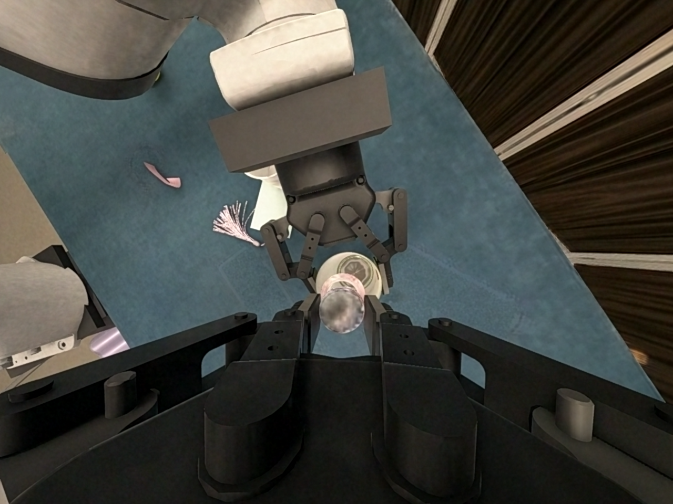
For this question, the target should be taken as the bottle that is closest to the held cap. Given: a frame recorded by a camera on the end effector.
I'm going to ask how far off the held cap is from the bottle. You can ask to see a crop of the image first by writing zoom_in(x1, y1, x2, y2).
zoom_in(300, 250, 410, 360)
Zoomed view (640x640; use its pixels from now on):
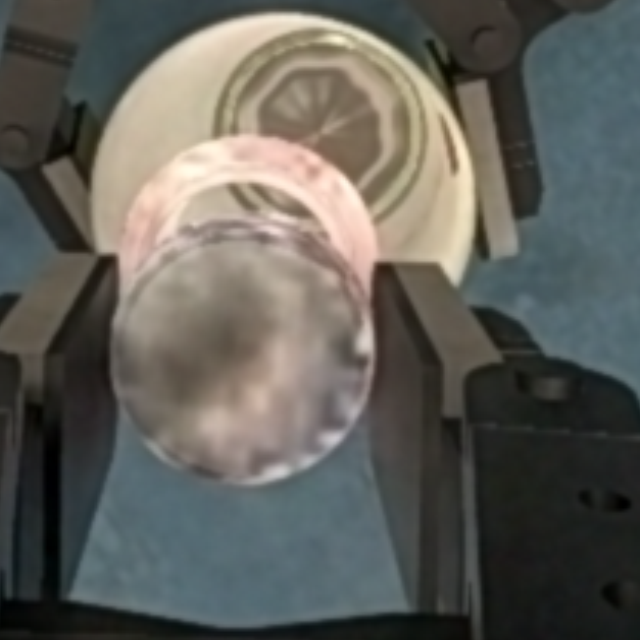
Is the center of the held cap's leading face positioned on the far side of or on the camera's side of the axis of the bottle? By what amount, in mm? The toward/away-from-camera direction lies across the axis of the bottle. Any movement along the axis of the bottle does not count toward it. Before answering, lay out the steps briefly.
Leading end at [245, 337], bottle at [243, 276]
Gap along the axis ≈ 5.3 mm
Pushed straight on, it lands at [247, 323]
Its miss has a component of 45.5 px away from the camera
Scale that way ≈ 8.64 px/mm
Offset = 45.5 / 8.64 = 5.3 mm
Answer: Far side, 5.3 mm
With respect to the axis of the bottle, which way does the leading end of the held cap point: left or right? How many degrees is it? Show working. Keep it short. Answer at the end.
Leading end at [245, 337]
10 mm back along its center line: [245, 366]
If it were straight, that would be at [241, 366]
The difference has a component of 3.6 px right
At about 9.87 px/mm, that's 3.6 / 9.87 = 0.4 mm
Its back end leans asin(0.4 / 10) = 2° that way, so its leading end points left
Answer: Left, 2°
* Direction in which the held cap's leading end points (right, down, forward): [0.03, -0.03, 1.00]
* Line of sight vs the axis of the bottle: 14°
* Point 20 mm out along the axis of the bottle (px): [234, 326]
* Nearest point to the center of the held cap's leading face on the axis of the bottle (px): [240, 288]
